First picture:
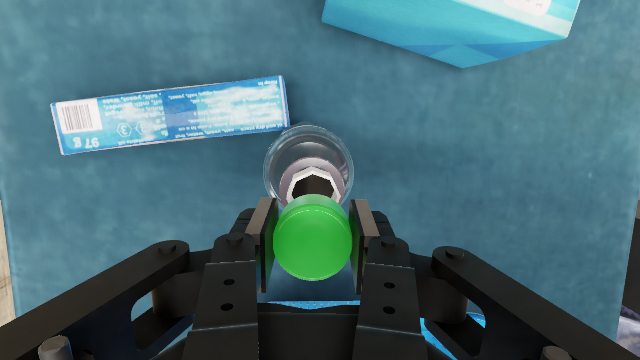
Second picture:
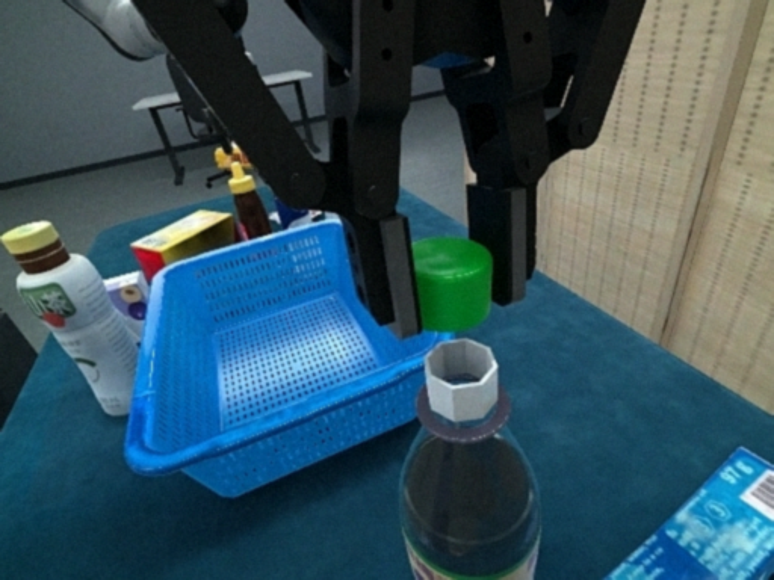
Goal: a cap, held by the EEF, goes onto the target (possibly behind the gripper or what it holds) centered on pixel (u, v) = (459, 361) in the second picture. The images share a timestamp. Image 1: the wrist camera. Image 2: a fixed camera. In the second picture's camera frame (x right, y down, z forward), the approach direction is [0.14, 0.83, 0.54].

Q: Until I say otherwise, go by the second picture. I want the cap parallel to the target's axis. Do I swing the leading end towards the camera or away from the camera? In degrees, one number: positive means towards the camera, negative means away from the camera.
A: -2

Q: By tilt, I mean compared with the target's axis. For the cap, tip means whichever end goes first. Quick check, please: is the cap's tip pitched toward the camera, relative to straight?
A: Yes

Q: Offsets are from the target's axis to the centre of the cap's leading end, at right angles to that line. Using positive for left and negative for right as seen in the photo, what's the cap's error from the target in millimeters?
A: +4.0 mm

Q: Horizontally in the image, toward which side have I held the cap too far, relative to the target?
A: The left.

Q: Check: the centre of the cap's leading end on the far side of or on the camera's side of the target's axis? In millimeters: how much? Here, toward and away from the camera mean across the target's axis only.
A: Far side, 9.1 mm

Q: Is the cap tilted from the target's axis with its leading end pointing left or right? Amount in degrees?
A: Left, 3 deg

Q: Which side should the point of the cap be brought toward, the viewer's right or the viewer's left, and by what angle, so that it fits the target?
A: The viewer's right, 3°

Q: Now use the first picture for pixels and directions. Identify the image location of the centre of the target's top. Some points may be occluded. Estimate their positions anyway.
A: (313, 197)

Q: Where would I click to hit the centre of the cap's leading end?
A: (313, 229)

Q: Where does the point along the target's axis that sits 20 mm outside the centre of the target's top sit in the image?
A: (315, 207)

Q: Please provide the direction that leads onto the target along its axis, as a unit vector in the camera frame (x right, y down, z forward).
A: [-0.06, -0.16, 0.98]

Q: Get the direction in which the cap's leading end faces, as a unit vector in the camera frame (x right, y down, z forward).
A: [0.01, -0.18, 0.98]

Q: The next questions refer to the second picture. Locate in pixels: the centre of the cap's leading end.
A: (443, 305)

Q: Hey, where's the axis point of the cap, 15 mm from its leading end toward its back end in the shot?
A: (442, 266)

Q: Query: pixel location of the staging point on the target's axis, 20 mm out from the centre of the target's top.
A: (456, 314)

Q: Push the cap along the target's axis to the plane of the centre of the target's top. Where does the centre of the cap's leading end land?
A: (446, 344)

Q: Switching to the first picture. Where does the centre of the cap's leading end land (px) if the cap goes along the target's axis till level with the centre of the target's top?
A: (311, 218)

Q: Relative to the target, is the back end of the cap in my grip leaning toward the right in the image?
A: No

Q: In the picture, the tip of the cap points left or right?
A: right
